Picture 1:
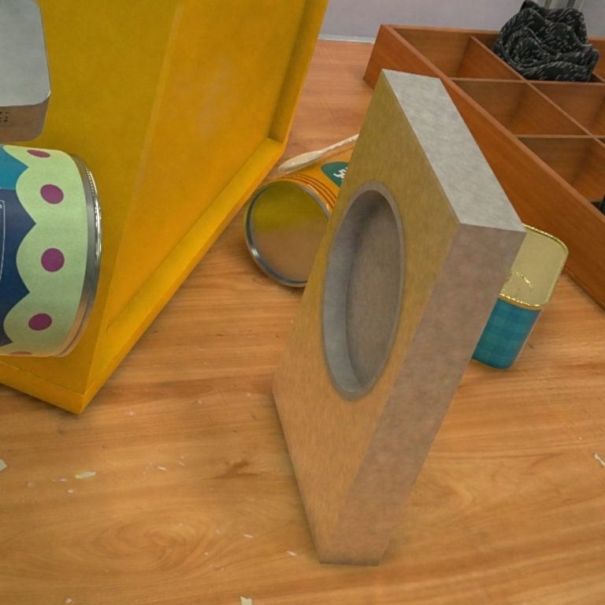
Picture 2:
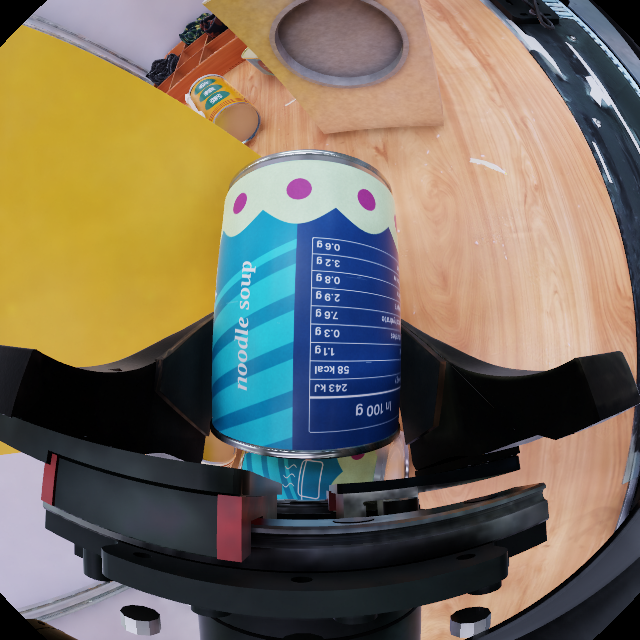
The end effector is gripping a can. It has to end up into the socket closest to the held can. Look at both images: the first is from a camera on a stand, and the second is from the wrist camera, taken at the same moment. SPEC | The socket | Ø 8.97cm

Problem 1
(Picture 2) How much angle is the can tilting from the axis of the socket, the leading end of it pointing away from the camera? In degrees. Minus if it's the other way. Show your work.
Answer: If it were straight, the can would be seen about 68° from end-on
It's seen about 60° from end-on
Its tail end leans 68 - 60 = 8° nearer to the camera, so its leading end points further from the camera
Final answer: 8
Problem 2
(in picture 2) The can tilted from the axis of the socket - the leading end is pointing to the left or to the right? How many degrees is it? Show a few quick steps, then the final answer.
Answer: Leading end at (310, 199)
50 mm back along its center line: (307, 294)
If it were straight, that would be at (295, 295)
The difference has a component of 10.9 px to the right
At about 2.09 px/mm, that's 10.9 / 2.09 = 5.2 mm
Its tail end leans asin(5.2 / 50) = 6° that way, so its leading end points to the left
Final answer: Left, 6°
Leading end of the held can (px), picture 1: (66, 255)
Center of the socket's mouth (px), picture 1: (359, 290)
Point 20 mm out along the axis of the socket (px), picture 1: (317, 285)
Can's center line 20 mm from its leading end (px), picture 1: (19, 251)
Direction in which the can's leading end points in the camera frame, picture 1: [0.87, 0.06, 0.48]
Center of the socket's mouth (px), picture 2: (338, 45)
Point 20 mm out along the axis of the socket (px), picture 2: (335, 61)
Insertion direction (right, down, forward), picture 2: [0.14, -0.99, -0.02]
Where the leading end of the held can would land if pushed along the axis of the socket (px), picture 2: (338, 44)
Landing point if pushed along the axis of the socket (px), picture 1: (360, 289)
